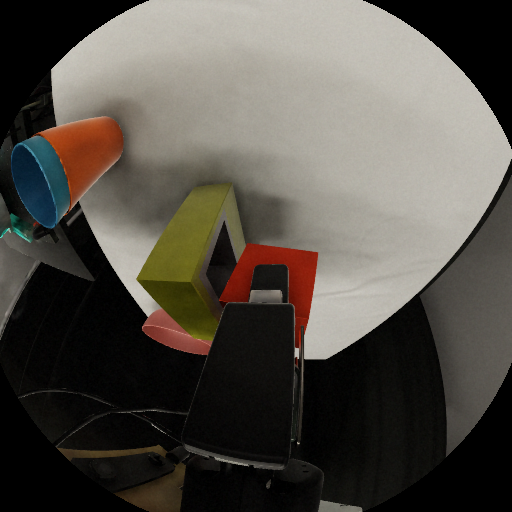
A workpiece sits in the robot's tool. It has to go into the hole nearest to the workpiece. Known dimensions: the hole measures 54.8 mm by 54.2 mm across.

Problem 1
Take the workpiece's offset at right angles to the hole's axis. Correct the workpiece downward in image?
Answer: No

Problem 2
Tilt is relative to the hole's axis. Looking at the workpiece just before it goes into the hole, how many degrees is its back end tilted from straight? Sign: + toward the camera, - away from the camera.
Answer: +7°

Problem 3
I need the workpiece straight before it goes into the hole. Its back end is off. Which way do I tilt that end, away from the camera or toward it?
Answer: Away from the camera.

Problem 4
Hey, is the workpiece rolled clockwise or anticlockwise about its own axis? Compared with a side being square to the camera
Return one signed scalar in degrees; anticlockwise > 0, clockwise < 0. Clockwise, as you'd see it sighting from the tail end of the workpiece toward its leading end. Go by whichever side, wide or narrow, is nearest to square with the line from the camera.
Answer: -31

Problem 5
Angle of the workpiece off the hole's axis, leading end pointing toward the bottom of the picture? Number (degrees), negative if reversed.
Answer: -10

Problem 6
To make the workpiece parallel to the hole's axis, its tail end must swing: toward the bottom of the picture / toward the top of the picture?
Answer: up

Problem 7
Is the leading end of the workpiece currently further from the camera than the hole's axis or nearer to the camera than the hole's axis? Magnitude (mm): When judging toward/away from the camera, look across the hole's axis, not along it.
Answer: Can't tell exactly from this view: probably between 2 mm further and 13 mm further. I'd look again from closer, or from another side.

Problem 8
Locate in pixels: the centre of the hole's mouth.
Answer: (225, 268)

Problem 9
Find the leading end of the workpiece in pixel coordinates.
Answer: (241, 290)

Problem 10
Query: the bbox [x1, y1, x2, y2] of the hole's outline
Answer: [205, 219, 237, 315]

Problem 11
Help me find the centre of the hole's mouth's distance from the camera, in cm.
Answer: 15.0 cm

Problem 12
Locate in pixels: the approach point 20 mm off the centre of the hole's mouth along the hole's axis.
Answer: (250, 268)

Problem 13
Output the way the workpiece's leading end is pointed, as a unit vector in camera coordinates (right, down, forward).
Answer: [-0.95, -0.14, 0.29]

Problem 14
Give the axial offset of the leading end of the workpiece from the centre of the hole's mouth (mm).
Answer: 12 mm

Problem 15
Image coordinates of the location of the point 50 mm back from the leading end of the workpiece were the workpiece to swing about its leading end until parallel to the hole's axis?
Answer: (305, 290)

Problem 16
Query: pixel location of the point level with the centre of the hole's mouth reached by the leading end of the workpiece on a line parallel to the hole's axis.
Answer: (227, 290)

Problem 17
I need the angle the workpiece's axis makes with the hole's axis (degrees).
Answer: 12°
